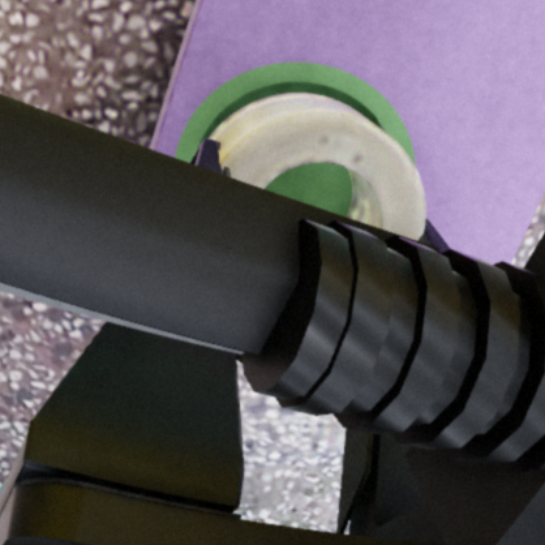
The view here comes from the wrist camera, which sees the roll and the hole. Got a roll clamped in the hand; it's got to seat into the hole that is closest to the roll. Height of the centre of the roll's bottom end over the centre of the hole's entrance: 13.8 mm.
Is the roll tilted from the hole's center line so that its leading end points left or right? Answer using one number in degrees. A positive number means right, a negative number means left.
-8

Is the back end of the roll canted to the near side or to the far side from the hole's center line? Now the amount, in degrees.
2 degrees to the near side

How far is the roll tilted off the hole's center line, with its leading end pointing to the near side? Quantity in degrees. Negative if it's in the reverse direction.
-2

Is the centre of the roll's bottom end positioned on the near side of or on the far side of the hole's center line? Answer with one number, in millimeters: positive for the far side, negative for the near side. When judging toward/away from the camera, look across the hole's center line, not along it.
-3.1

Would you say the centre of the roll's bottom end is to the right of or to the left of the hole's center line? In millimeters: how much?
1.2 mm left

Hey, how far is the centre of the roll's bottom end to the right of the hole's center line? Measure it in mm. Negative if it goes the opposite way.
-1.2

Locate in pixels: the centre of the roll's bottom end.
(294, 195)

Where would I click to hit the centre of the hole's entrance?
(296, 180)

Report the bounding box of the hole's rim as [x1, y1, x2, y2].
[192, 81, 396, 270]

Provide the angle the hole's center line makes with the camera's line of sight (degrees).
23

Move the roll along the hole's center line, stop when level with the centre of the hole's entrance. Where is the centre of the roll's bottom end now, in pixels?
(287, 169)

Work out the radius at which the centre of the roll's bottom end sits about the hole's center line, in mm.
3.3
